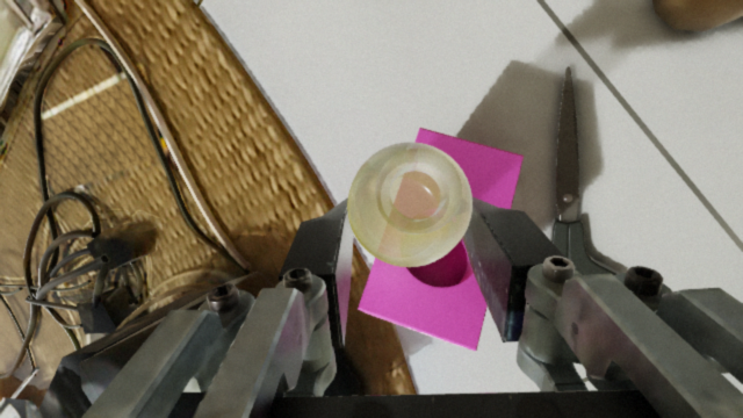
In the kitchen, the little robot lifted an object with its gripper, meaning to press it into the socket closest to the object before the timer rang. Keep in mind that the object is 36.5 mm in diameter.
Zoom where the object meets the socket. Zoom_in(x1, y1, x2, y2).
zoom_in(220, 10, 620, 410)
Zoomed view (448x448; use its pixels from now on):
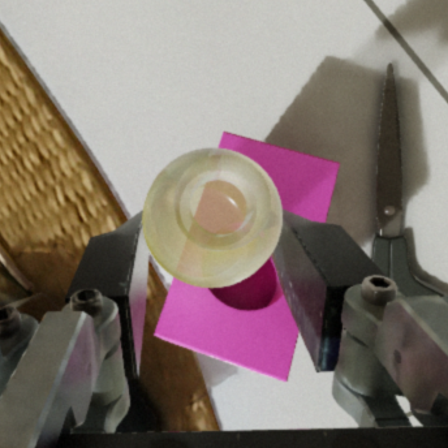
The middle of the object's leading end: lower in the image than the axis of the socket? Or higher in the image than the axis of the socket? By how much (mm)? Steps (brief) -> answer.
Leading end at (201, 232), socket at (246, 264)
Gap along the axis ≈ 6.0 mm
Pushed straight in, it lands at (200, 236)
Its miss has a component of 29.0 px up in the image
Scale that way ≈ 2.32 px/mm
Offset = 29.0 / 2.32 = 12.5 mm
=> higher, 12.5 mm
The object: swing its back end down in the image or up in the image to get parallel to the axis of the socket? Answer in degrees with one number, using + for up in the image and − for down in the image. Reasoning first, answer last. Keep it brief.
Leading end at (201, 232)
50 mm back along its center line: (208, 222)
If it were straight, that would be at (204, 184)
The difference has a component of 35.9 px down in the image
At about 3.2 px/mm, that's 35.9 / 3.2 = 11.2 mm
Its back end leans asin(11.2 / 50) = 13° that way, so its leading end points up in the image
=> +13
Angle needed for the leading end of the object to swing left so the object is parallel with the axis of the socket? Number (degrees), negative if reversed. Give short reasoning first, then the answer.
Leading end at (201, 232)
50 mm back along its center line: (208, 222)
If it were straight, that would be at (204, 184)
The difference has a component of 3.0 px right
At about 3.42 px/mm, that's 3.0 / 3.42 = 0.9 mm
Its back end leans asin(0.9 / 50) = 1° that way, so its leading end points left
=> -1
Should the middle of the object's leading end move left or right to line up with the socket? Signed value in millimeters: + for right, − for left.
+18.5
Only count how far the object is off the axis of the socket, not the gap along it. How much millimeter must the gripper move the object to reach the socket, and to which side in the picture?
18.5 mm to the right
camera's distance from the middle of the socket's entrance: 17.4 cm
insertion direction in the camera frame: [0.05, 0.30, 0.95]
